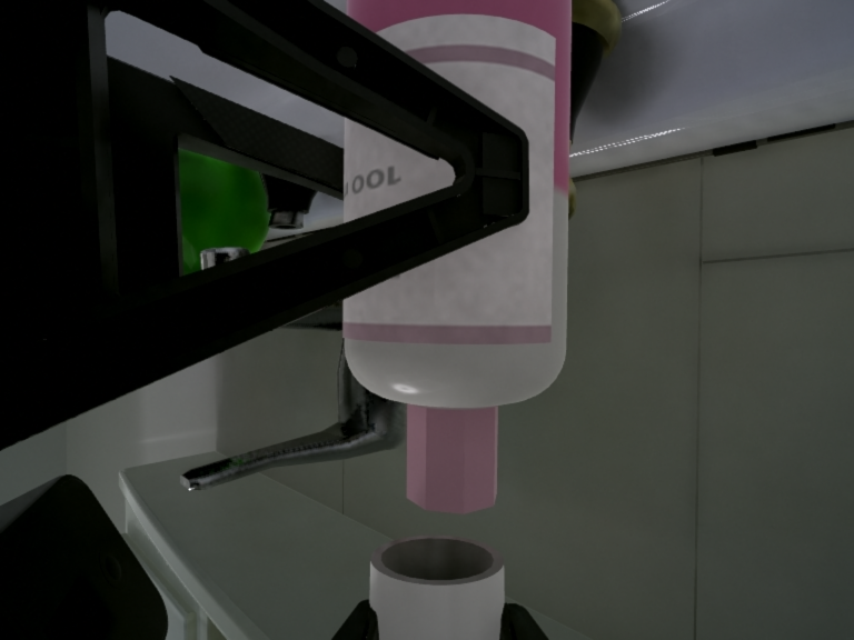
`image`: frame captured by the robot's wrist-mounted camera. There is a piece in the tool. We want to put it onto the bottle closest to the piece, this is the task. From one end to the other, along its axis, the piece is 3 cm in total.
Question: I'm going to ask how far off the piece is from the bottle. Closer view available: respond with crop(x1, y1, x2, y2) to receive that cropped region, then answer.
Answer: crop(340, 410, 570, 640)
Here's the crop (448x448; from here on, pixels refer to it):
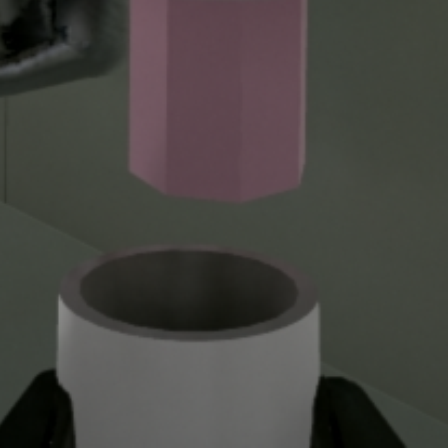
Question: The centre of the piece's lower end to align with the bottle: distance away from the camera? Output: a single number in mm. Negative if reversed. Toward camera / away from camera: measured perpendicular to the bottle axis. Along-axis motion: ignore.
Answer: 12
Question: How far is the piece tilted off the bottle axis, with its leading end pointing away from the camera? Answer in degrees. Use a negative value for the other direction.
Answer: 7.1
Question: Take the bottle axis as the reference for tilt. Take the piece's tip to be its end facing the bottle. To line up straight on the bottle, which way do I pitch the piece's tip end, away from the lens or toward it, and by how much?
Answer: Toward the lens, 7.1°
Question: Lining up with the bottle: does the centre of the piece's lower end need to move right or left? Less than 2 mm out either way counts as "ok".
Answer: Right
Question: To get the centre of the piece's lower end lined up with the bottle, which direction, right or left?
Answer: Right
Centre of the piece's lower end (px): (188, 286)
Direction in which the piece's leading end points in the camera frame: [0.01, -0.99, 0.11]
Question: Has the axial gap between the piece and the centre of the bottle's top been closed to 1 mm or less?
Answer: No
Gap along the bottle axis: 7 mm
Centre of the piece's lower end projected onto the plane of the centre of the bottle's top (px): (189, 213)
